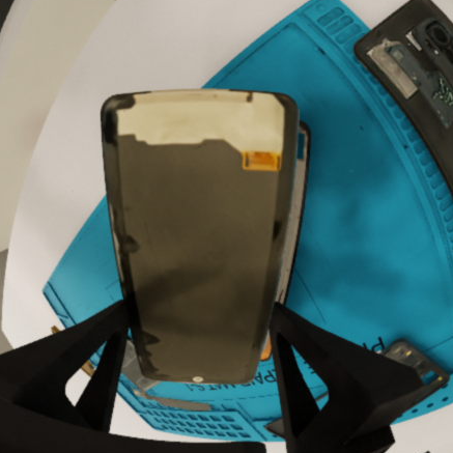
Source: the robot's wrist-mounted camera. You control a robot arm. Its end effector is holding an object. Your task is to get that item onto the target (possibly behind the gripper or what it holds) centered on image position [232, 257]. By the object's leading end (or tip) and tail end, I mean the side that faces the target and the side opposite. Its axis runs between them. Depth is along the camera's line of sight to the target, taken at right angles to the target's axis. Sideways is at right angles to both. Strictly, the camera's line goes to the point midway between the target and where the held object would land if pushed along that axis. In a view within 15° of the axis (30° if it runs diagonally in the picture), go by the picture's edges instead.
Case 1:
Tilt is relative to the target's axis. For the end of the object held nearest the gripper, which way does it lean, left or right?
right
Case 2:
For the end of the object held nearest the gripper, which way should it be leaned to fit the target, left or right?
left
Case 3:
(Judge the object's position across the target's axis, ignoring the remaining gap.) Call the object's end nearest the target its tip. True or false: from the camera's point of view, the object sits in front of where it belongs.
True
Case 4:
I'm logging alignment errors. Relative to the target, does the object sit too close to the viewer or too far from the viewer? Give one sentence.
It sits too close to the viewer.
